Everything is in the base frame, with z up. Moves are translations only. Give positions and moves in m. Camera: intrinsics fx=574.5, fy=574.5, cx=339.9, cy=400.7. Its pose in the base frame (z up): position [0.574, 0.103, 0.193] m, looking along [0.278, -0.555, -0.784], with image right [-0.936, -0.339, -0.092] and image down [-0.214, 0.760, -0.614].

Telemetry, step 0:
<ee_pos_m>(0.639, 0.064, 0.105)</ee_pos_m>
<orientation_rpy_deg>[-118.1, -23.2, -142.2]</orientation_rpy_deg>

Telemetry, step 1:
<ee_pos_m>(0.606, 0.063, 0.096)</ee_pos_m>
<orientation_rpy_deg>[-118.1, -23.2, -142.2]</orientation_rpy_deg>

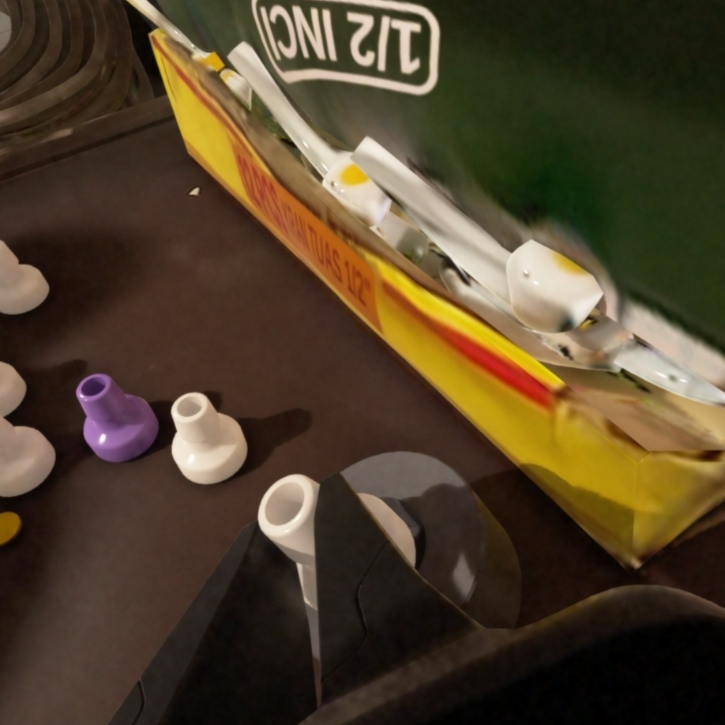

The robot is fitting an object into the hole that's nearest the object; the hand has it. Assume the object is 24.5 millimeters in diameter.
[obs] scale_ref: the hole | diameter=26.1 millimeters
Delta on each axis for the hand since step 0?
(-0.033, -0.001, -0.009)
